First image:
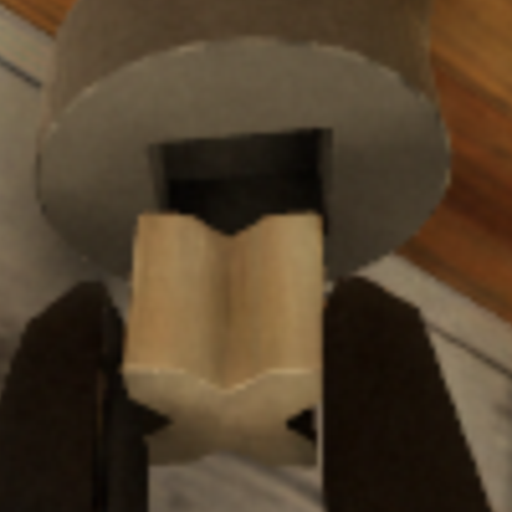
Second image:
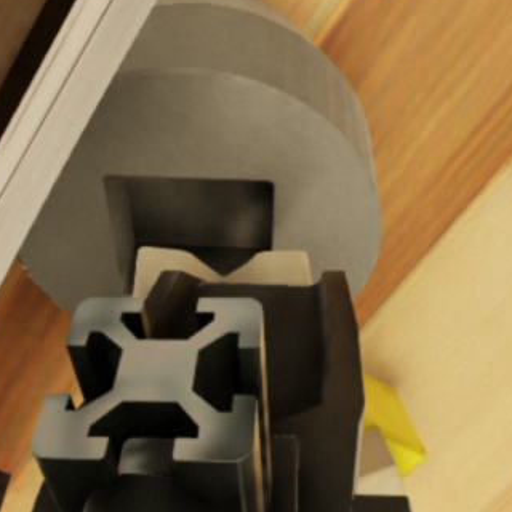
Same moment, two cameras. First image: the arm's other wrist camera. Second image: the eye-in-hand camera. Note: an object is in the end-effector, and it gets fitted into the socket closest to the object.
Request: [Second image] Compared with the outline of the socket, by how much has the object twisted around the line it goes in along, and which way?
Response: Clockwise, 3°.

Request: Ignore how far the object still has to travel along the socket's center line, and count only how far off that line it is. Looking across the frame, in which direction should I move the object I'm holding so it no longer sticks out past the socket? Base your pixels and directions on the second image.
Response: To the left.

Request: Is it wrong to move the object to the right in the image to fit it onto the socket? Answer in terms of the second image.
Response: Yes

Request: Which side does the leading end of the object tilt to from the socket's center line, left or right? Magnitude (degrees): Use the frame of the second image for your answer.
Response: 5° left

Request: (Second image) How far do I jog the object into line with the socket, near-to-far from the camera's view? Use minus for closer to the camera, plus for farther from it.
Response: +3.4 mm

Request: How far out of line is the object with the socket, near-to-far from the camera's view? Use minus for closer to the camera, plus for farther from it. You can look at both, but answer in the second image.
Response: -3.4 mm

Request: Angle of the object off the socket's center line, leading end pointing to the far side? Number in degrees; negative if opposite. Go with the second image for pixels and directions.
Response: 4
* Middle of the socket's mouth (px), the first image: (243, 192)
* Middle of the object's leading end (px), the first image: (229, 267)
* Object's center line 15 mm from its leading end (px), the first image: (227, 357)
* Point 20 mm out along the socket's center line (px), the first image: (250, 299)
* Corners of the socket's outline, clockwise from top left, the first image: (144, 141), (332, 127), (329, 236), (166, 248)
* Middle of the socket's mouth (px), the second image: (193, 242)
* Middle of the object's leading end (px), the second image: (221, 308)
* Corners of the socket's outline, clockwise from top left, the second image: (102, 174), (276, 180), (270, 299), (122, 294)
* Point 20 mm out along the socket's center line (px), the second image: (181, 327)
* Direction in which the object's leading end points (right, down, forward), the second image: [-0.06, -0.67, 0.74]
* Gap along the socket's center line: 18.2 mm
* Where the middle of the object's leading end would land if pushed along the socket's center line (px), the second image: (228, 232)
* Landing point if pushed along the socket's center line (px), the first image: (223, 169)

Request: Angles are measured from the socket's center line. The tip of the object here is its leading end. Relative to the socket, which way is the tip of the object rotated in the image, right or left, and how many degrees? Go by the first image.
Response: Right, 4 degrees

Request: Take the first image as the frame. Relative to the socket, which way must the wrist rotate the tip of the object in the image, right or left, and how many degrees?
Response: Left, 4 degrees
